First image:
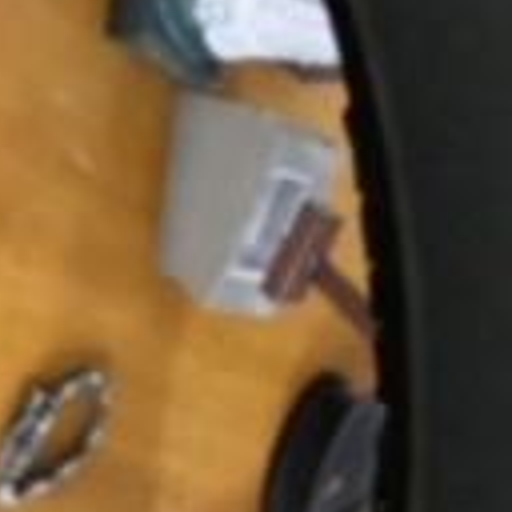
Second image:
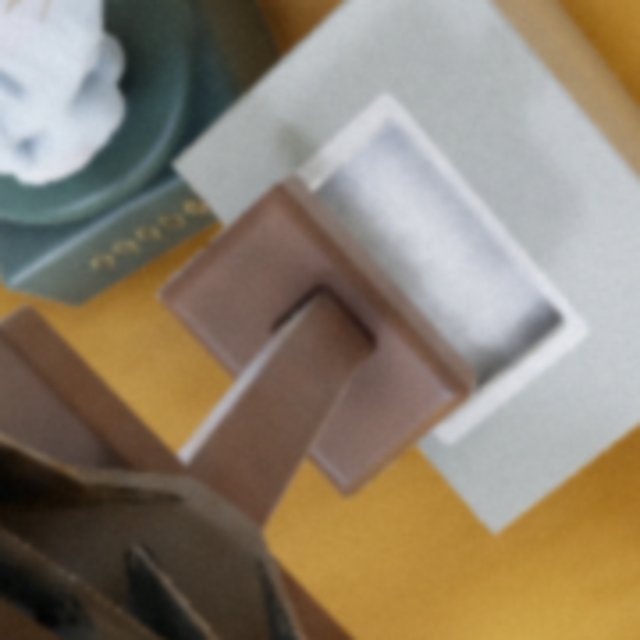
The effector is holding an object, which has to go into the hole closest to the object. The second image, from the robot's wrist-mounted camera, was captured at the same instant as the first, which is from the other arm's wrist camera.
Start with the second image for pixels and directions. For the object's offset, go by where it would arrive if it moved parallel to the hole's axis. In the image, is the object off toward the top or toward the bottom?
Bottom
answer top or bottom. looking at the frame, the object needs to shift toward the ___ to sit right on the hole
top
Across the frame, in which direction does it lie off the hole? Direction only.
left
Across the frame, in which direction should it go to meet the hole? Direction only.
right
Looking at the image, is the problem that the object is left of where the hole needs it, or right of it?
It's left of it.
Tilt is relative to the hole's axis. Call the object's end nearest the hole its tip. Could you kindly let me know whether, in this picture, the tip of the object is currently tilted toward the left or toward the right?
The tip is tilted toward the left.
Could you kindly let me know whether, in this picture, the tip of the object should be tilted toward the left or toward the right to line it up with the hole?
The tip should be tilted toward the right.
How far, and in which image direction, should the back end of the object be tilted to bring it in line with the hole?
5° to the left
